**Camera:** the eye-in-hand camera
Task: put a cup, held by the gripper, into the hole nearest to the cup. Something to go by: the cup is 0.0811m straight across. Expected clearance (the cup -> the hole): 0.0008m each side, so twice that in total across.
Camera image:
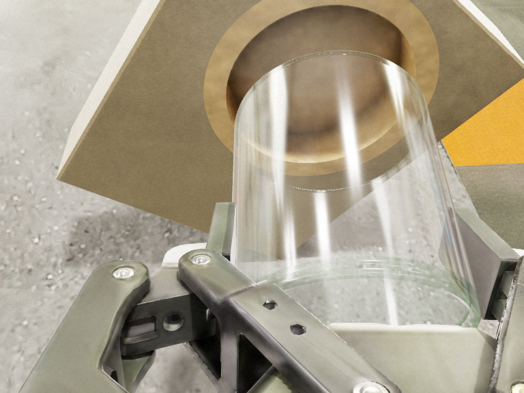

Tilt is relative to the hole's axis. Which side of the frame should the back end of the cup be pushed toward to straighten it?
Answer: Right
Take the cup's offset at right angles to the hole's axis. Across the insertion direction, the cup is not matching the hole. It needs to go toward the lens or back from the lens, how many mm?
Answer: Toward the lens, 8 mm.
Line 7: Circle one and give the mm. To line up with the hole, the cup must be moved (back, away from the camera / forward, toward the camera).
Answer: Forward, toward the camera, 8 mm
